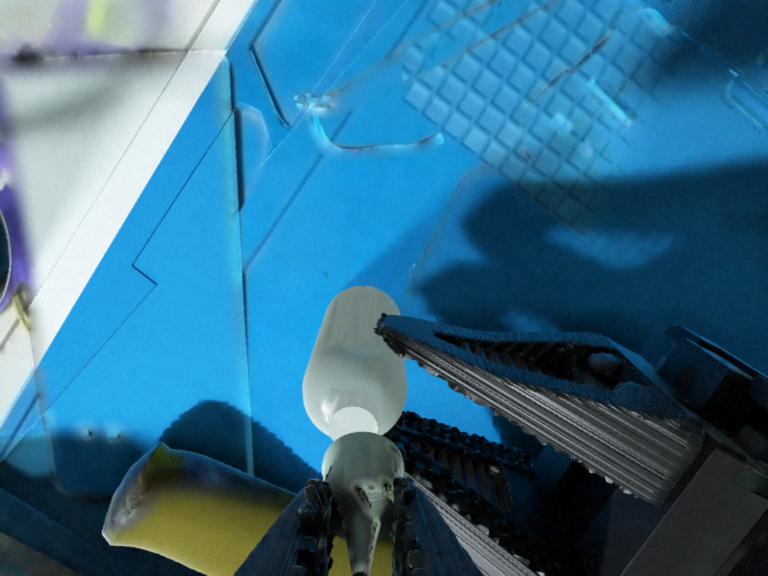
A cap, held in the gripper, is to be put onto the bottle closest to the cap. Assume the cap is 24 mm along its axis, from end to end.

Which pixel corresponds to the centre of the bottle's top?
[353, 428]

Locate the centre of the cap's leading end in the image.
[363, 464]

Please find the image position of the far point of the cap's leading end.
[360, 496]

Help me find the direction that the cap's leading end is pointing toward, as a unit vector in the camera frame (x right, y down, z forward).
[-0.01, -0.39, 0.92]

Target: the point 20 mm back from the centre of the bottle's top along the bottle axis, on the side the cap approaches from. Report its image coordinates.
[347, 483]

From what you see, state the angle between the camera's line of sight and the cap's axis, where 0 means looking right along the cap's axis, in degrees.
40

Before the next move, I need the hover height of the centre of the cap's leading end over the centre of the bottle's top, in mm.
20.7

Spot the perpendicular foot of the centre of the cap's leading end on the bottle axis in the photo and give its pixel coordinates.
[347, 485]

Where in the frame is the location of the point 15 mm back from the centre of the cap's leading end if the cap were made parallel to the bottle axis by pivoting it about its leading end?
[359, 518]

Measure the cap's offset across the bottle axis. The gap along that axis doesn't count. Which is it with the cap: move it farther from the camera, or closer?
Move it farther from the camera, 4.6 mm.

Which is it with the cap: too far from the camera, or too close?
Too close to the camera, 4.6 mm.

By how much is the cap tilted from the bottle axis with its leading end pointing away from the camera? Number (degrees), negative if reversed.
-8

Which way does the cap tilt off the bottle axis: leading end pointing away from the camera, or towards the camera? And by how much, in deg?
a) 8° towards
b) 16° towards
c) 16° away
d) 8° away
a

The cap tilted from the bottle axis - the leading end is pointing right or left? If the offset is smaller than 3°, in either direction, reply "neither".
neither

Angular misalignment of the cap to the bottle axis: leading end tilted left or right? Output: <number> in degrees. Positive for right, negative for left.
-1

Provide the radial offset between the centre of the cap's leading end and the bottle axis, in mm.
5.3
